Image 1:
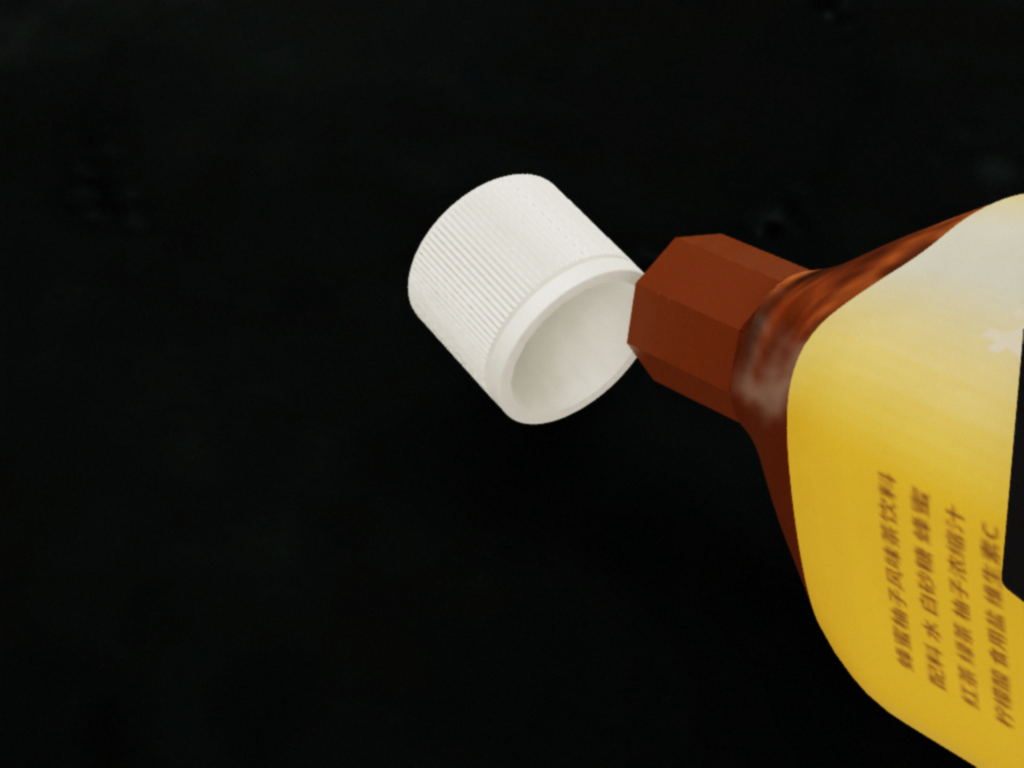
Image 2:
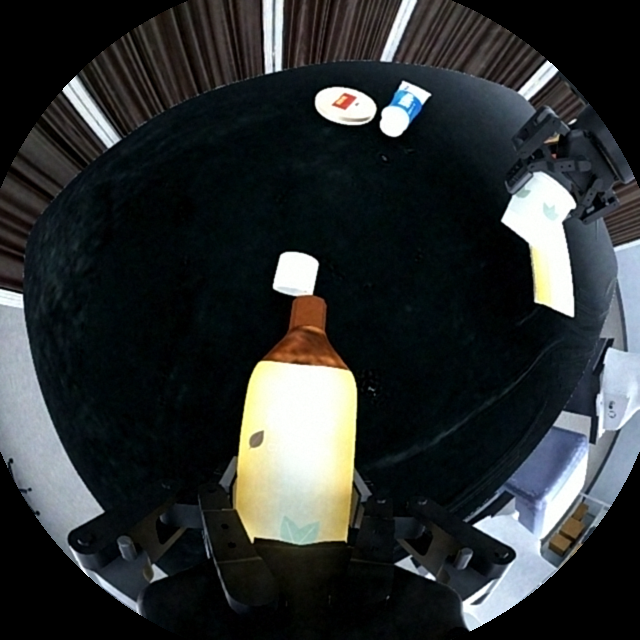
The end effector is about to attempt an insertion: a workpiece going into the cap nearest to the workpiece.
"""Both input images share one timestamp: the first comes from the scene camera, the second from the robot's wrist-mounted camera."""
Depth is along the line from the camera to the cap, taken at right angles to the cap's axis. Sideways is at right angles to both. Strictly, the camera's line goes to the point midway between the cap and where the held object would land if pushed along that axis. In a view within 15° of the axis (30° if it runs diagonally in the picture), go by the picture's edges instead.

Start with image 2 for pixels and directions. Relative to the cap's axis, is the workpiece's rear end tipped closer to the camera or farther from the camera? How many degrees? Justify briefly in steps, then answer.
If it were straight, the workpiece would be seen about 80° from end-on
It's seen about 61° from end-on
Its rear end leans 80 - 61 = 19° closer to the camera, so its leading end points farther from the camera
Answer: Closer, 19°

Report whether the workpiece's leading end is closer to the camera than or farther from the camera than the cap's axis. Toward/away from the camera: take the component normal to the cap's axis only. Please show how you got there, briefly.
Image 2: leading end at (309, 303), cap at (292, 291)
Image 1: leading end at (687, 306), cap at (579, 348)
Let g be the gap along the axis, d the offset away from image 2's camera, and s the offset to the right in image 2
s ≈ 13.8 mm
In image 2 it looks 5.3 mm out along the axis: 0.98 g + 0.2 d - 0.01 s = 5.3
In image 1 it looks 15.5 mm across the axis (right is positive): -0.52 d + 0.86 s = 15.5
Solving: g = 7.0 mm, d = -7.0 mm
Answer: Closer

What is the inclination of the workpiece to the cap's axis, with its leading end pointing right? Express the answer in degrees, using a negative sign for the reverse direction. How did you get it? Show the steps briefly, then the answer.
Leading end at (309, 303)
50 mm back along its center line: (302, 375)
If it were straight, that would be at (295, 374)
The difference has a component of 5.3 px right
At about 1.55 px/mm, that's 5.3 / 1.55 = 3.4 mm
Its rear end leans asin(3.4 / 50) = 4° that way, so its leading end points left
Answer: -4

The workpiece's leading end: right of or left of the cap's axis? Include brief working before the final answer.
Leading end at (309, 303), cap at (292, 291)
Gap along the axis ≈ 7.0 mm
Pushed straight in, it lands at (311, 293)
Its miss has a component of 19.4 px right
Scale that way ≈ 1.41 px/mm
Offset = 19.4 / 1.41 = 13.8 mm
Answer: Right
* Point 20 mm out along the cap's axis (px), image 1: (662, 434)
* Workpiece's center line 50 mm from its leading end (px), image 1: (943, 422)
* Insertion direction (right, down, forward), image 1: [-0.58, -0.62, 0.53]
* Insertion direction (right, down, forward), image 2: [0.19, -0.98, 0.11]
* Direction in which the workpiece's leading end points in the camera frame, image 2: [0.07, -0.90, 0.43]
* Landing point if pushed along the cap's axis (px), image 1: (657, 278)

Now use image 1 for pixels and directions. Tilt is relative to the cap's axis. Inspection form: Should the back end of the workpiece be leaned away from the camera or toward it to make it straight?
The back end should be leaned 15° away from the camera.

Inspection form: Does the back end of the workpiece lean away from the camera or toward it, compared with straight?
The back end leans 15° toward the camera.

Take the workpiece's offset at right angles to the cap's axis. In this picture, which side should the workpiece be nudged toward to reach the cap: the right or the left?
It should be nudged toward the left.

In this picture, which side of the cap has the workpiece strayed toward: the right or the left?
It has strayed toward the right.
